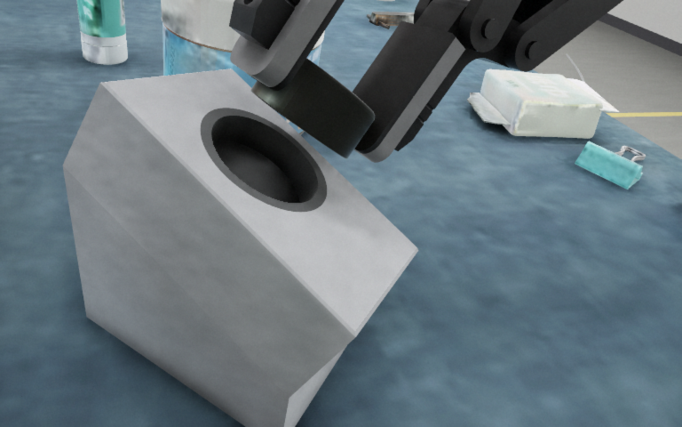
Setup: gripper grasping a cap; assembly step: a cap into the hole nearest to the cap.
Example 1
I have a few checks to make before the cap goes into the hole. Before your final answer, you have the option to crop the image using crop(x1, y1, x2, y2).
crop(150, 30, 390, 270)
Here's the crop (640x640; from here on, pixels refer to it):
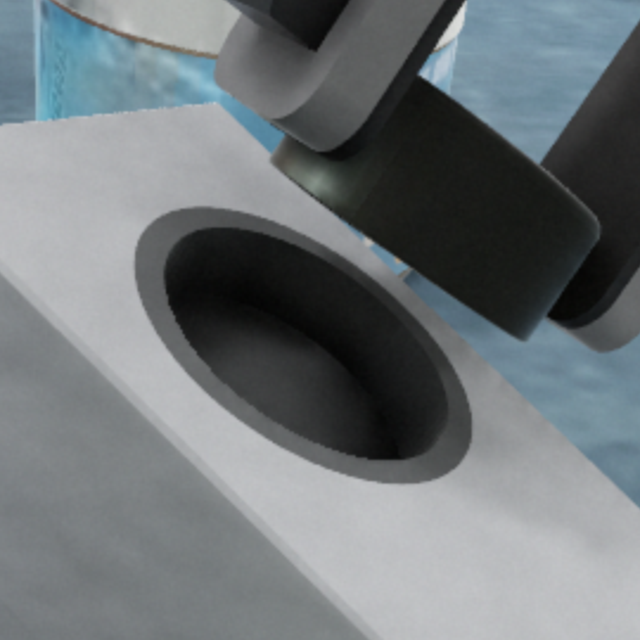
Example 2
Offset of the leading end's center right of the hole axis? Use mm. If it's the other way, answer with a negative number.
1.7
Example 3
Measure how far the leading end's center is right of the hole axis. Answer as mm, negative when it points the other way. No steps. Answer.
1.7
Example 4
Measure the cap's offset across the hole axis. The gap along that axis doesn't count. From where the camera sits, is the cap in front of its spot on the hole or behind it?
behind
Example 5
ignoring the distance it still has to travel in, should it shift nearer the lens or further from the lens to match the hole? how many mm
nearer the lens, 6.1 mm
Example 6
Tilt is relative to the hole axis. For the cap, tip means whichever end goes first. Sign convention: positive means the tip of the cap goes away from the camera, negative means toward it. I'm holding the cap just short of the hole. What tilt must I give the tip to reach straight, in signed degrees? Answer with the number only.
24
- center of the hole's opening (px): (313, 340)
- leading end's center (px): (393, 260)
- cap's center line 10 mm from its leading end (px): (456, 175)
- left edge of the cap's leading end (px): (263, 163)
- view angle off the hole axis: 60°
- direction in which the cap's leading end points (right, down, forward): [-0.60, 0.80, 0.09]
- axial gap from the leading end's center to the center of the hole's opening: 8.8 mm
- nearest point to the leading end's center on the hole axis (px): (362, 272)
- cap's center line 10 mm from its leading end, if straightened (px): (452, 181)
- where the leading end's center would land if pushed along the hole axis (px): (345, 326)
